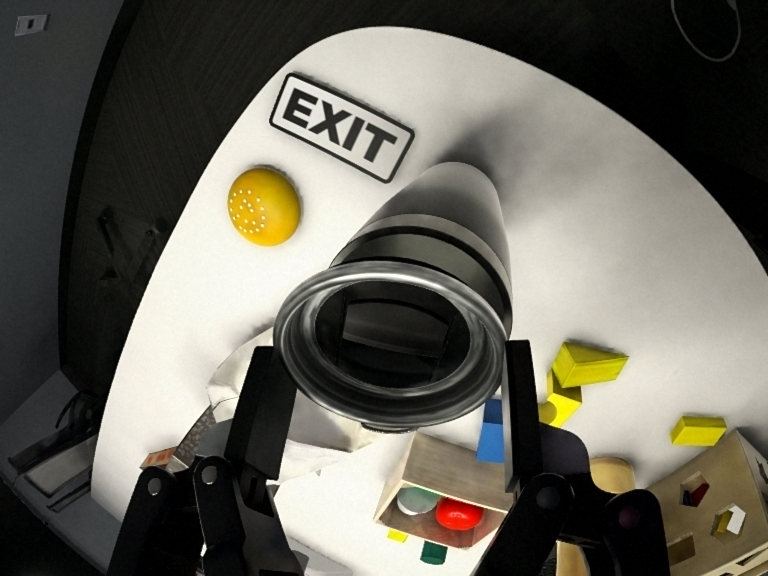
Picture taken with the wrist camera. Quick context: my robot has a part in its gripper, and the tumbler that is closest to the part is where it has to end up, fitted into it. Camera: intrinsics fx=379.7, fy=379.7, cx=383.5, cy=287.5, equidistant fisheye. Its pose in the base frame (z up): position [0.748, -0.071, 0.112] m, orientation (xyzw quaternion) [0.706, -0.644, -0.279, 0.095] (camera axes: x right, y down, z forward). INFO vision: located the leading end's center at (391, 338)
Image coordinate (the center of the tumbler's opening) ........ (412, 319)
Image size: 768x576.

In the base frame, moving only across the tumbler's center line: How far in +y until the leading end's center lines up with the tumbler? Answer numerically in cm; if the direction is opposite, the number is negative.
-0.31
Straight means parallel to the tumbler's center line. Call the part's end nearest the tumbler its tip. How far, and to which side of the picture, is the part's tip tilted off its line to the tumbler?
10.3° to the left
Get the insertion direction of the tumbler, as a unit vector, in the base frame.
[0.00, 0.00, -1.00]
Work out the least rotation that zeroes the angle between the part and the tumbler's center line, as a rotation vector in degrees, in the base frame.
[-9, 8, 0]
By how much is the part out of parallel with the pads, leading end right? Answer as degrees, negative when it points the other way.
-0.1
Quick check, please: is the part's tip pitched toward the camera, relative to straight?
Yes
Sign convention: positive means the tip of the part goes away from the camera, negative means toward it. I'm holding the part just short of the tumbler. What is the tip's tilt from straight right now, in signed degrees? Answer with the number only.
-5.6
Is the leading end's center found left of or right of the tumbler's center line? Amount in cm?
0.42 cm left
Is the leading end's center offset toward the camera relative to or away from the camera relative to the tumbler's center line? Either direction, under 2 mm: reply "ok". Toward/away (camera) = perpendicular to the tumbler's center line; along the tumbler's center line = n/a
Toward
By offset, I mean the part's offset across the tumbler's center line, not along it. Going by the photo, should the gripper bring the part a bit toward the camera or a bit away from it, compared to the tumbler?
A bit away from the camera, 3.6 mm.
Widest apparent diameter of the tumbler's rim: 179 px
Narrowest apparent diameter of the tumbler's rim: 146 px
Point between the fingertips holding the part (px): (391, 341)
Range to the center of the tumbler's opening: 13.6 cm
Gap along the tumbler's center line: 1.83 cm
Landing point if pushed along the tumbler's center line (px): (405, 307)
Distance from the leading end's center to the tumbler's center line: 0.55 cm
